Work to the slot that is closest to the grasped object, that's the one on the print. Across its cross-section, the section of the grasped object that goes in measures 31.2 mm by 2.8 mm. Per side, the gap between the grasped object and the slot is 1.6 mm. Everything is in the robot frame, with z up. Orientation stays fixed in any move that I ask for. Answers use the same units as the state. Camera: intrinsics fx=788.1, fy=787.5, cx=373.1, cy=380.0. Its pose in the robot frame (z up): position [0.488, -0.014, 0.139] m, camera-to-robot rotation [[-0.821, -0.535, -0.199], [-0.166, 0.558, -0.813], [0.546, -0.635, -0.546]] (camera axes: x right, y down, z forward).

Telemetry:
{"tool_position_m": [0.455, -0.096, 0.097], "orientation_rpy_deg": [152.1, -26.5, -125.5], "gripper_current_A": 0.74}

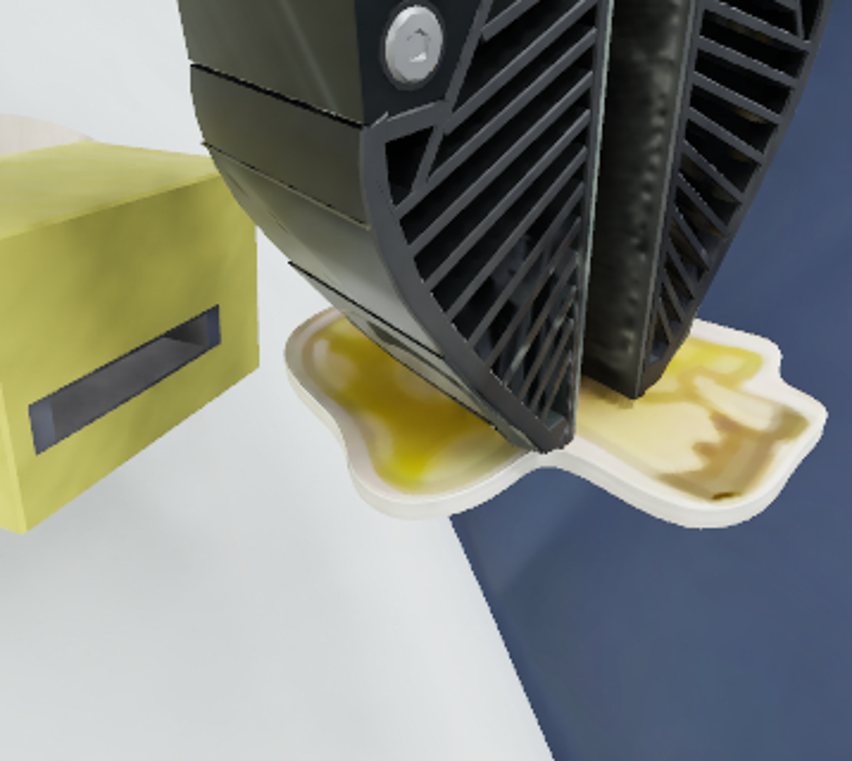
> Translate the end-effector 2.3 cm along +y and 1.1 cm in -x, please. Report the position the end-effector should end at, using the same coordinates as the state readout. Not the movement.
[0.444, -0.073, 0.097]
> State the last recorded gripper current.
0.74 A
